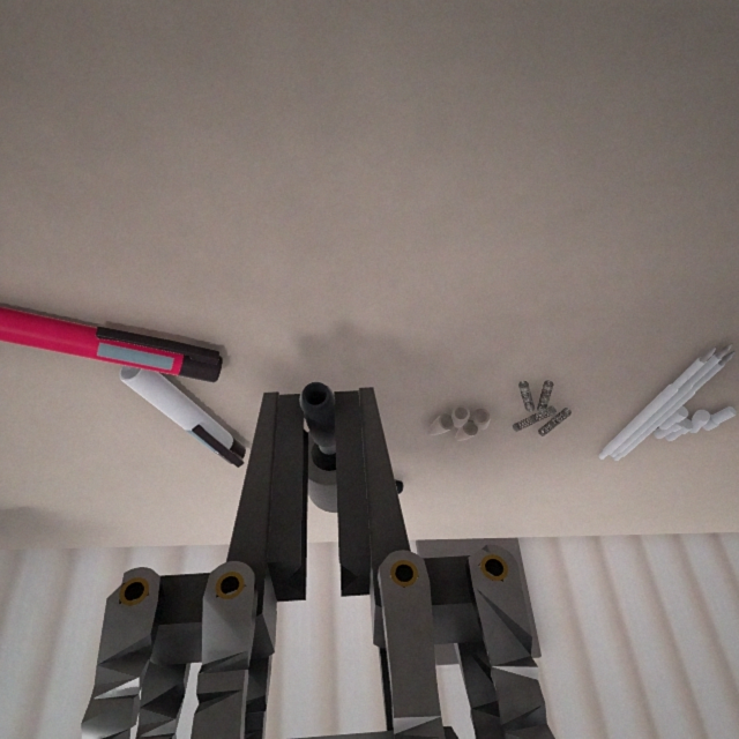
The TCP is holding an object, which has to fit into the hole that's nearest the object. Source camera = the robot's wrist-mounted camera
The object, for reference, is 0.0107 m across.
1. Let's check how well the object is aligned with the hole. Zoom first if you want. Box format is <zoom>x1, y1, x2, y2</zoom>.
<zoom>230, 370, 420, 560</zoom>
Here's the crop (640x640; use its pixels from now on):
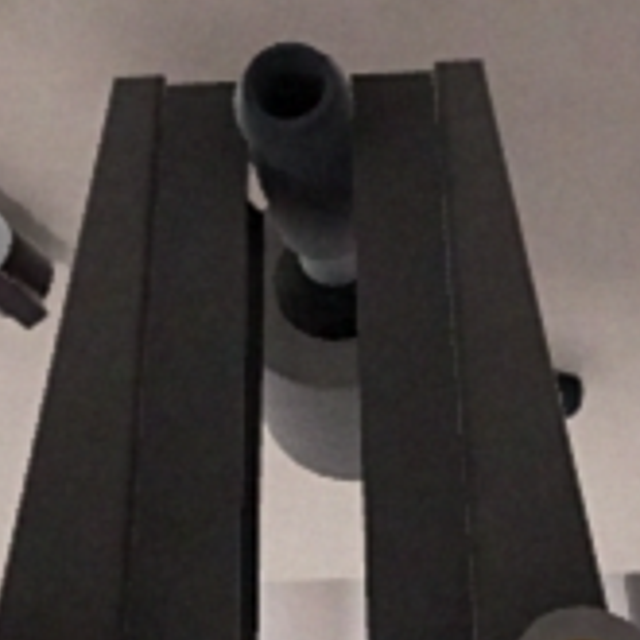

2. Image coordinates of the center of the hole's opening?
(337, 279)

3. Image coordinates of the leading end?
(335, 250)

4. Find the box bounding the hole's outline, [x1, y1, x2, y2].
[272, 220, 402, 341]

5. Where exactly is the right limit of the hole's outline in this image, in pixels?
(401, 264)

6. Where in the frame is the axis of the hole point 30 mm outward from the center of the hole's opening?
(312, 164)

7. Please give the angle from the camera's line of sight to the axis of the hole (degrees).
25.1°

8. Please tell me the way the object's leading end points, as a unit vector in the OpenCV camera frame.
[0.01, 0.41, 0.91]

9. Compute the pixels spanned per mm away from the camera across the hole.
7.4

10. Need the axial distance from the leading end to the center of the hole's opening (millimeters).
21.7 mm

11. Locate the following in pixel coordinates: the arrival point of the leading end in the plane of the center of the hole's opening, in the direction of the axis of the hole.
(352, 327)

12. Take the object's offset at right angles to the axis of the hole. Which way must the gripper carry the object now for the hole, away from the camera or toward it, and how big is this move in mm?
Away from the camera, 6.7 mm.

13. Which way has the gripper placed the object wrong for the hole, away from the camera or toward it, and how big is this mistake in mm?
Toward the camera, 6.7 mm.

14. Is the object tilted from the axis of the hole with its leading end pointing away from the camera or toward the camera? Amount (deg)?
Away, 9.3°

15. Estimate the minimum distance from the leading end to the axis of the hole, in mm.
6.7 mm
